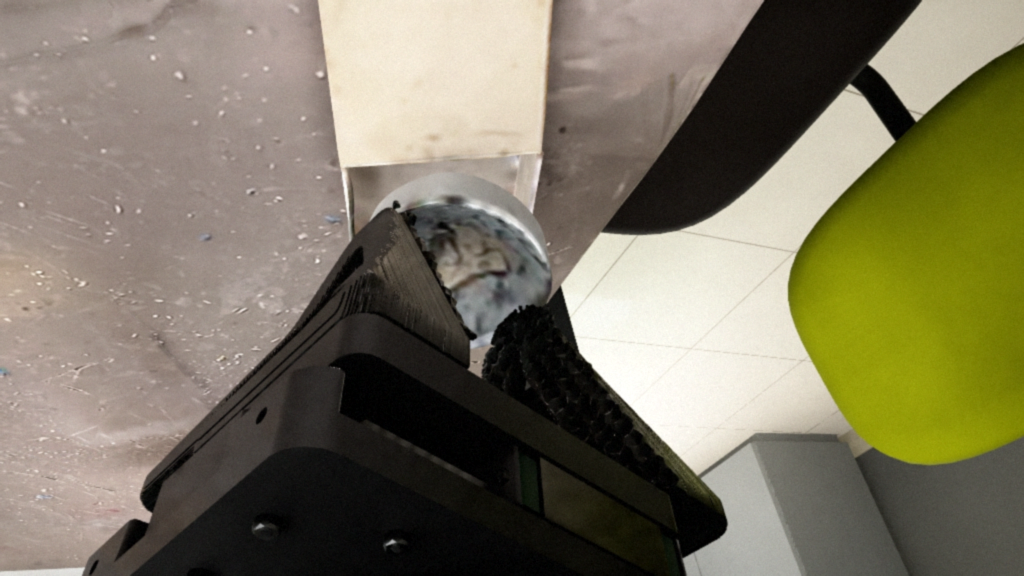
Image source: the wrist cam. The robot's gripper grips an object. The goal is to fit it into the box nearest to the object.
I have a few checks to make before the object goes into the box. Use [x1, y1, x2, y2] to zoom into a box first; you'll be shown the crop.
[200, 0, 650, 450]
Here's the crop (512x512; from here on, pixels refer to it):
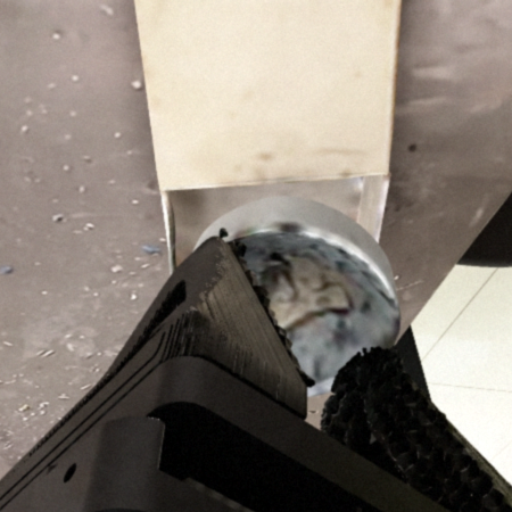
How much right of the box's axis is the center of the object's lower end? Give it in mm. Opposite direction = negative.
+3.8
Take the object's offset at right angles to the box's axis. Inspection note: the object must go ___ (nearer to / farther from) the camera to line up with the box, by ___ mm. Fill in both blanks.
Farther from, 8.5 mm
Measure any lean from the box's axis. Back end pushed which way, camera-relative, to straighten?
Away from the camera.
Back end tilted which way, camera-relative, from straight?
Toward the camera.
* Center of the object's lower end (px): [296, 280]
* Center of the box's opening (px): [275, 255]
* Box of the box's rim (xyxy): [166, 174, 384, 324]
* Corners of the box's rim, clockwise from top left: [166, 189], [384, 174], [362, 307], [181, 324]
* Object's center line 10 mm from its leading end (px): [292, 310]
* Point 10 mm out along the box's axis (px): [280, 286]
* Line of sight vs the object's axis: 42.3°
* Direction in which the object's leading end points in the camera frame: [0.04, -0.71, 0.71]
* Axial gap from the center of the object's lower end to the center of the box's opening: 15.8 mm
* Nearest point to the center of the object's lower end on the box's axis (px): [284, 305]
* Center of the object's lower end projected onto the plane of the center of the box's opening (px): [286, 230]
